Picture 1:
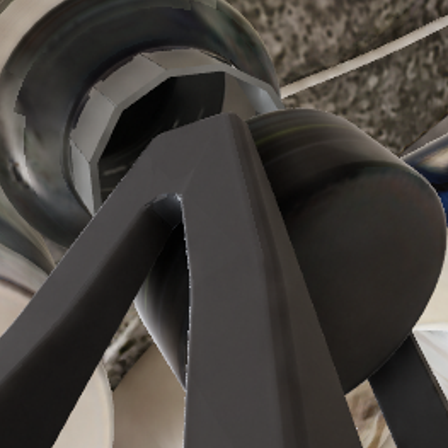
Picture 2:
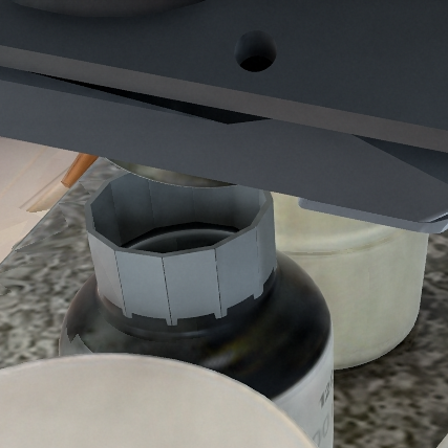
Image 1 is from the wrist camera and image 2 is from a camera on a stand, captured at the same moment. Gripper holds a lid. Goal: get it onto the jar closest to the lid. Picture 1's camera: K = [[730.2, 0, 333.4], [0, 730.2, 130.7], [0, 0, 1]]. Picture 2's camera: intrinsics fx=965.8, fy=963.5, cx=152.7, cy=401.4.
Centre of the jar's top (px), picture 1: [201, 171]
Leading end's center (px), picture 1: [263, 232]
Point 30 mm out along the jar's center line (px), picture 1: [270, 231]
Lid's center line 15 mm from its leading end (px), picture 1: [311, 285]
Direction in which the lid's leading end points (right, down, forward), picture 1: [-0.55, -0.44, 0.71]
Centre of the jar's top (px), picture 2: [176, 202]
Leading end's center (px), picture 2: [193, 117]
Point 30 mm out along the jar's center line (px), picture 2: [159, 68]
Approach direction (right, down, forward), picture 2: [0.13, 0.73, 0.67]
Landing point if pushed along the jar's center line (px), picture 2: [202, 205]
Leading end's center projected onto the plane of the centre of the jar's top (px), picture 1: [219, 193]

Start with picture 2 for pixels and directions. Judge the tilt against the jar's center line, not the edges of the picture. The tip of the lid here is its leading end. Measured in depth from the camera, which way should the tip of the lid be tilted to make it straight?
Toward the camera

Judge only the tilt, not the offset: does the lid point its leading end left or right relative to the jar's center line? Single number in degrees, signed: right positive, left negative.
-10

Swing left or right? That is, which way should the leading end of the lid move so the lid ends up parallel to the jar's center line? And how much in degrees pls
10° right

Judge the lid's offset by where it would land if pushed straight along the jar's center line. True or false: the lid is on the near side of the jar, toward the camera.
True

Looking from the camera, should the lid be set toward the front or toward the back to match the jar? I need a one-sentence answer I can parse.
It should be set toward the back.
